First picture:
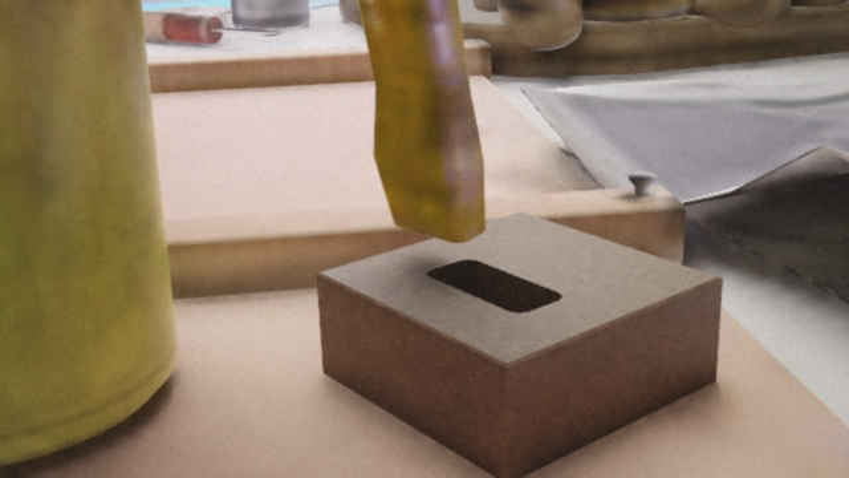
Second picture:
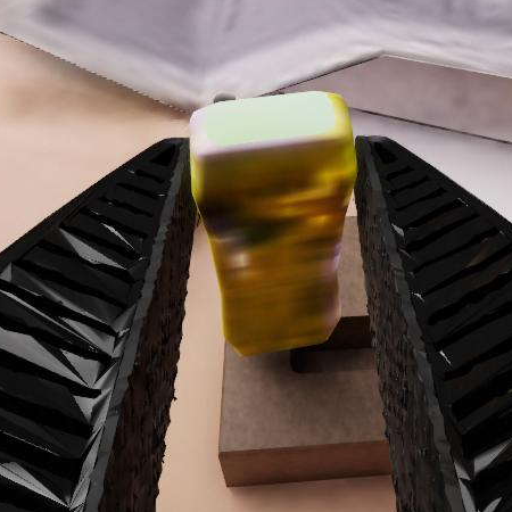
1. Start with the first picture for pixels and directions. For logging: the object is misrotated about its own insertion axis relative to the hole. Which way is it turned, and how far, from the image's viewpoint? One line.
counterclockwise 7 degrees
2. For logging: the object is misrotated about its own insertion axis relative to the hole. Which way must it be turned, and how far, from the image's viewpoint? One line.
clockwise 7 degrees
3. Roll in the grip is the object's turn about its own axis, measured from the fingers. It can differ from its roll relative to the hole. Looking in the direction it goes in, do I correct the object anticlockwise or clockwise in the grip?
clockwise
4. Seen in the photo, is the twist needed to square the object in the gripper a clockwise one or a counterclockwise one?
It's a clockwise twist.
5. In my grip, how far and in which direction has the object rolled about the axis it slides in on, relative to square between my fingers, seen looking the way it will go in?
7° counterclockwise
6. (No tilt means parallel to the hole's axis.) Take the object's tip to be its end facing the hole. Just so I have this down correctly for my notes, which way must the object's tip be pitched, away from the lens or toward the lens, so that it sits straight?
Toward
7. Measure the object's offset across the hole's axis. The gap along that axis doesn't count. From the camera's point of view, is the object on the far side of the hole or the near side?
The far side
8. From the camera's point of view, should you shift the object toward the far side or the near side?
The near side
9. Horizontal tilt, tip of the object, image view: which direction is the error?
Right
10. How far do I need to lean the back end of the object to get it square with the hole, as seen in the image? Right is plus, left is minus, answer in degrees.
8°
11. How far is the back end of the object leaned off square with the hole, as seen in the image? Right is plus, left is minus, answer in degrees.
-8°
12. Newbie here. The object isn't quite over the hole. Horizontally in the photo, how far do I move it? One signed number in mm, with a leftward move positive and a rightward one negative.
-11.3 mm
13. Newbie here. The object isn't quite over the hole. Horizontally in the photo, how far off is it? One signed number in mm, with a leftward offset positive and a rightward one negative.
+11.3 mm
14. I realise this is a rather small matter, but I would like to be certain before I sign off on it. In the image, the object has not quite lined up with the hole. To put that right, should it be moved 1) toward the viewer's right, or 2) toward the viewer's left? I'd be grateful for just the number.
1
